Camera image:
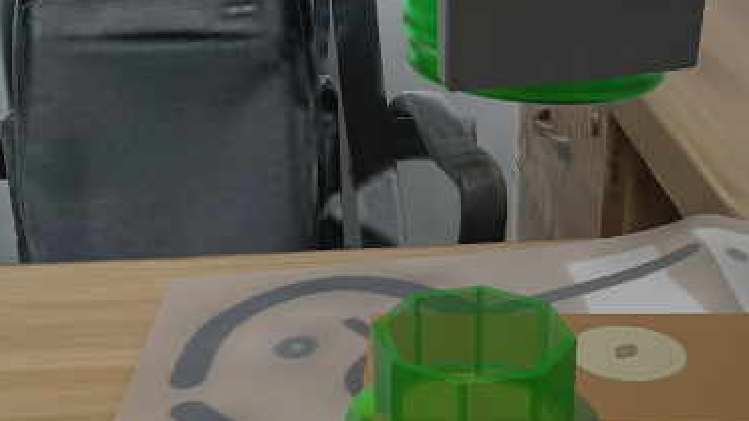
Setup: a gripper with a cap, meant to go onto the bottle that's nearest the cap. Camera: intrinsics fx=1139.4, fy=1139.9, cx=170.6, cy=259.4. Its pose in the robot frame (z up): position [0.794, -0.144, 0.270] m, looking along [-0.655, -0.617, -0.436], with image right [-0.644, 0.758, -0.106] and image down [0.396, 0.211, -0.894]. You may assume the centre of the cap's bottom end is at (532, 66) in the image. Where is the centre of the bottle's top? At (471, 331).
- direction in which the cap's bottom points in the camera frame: [0.01, 0.90, 0.44]
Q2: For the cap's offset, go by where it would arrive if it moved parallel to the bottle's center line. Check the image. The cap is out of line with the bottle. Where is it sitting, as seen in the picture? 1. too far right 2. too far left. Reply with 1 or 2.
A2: 1
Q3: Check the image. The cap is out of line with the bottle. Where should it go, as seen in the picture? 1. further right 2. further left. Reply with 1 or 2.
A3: 2
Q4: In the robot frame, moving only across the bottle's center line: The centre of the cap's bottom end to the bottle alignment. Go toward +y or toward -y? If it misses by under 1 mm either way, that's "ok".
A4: -y
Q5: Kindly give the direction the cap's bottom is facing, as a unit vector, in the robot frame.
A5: [0.06, -0.08, -1.00]
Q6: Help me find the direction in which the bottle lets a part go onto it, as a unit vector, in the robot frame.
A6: [0.00, 0.00, -1.00]
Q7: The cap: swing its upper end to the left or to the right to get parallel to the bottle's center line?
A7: left
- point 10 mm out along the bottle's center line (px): (472, 259)
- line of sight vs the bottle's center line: 60°
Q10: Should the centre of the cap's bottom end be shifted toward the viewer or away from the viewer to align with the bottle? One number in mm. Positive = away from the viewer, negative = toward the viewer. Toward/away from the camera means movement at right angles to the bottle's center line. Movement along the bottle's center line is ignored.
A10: -4.2
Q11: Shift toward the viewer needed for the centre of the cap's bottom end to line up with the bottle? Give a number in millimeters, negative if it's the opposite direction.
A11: 4.2
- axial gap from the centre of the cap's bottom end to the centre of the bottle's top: 32.5 mm
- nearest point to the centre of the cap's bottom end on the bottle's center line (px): (474, 78)
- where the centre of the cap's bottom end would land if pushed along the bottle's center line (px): (523, 316)
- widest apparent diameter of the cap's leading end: 259 px
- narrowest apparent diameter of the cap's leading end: 70 px
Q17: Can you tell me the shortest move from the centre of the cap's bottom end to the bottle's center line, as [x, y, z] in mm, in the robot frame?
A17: [6.5, -3.8, 0.0]
